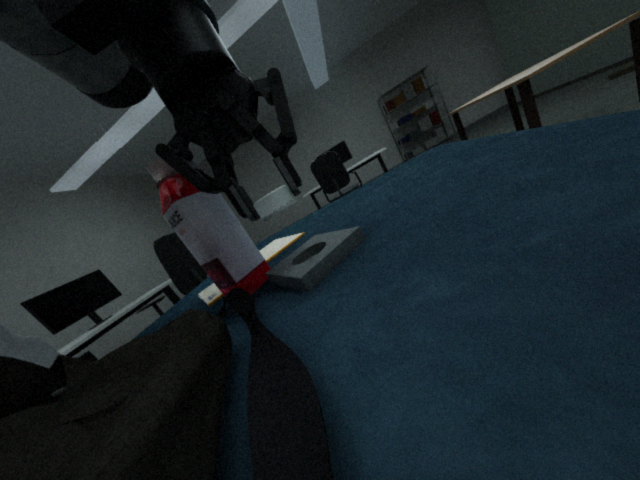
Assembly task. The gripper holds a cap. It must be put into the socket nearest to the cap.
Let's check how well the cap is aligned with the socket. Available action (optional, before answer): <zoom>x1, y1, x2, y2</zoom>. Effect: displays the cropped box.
<zoom>210, 170, 350, 310</zoom>
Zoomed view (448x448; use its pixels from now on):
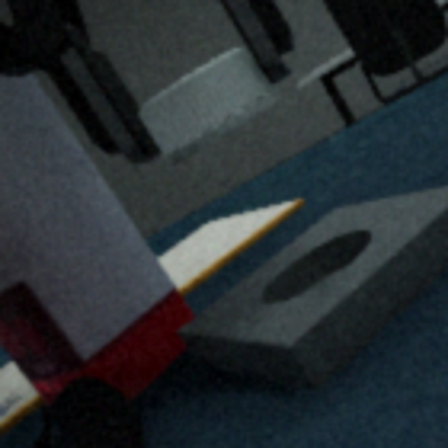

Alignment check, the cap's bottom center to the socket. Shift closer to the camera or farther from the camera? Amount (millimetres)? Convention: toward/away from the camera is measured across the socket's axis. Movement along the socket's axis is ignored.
Hard to tell from this view: somewhere between 8.0 mm closer and 10.0 mm farther. I'd look again from closer, or from another side.

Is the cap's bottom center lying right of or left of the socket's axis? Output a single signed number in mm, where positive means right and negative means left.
-1.5
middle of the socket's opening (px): (315, 265)
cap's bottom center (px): (227, 132)
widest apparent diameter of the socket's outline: 129 px
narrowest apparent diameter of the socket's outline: 34 px
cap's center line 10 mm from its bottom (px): (209, 104)
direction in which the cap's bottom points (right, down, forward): [0.51, 0.83, 0.23]
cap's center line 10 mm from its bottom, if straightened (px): (209, 104)
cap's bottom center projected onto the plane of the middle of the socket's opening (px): (314, 272)
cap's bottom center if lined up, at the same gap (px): (230, 129)
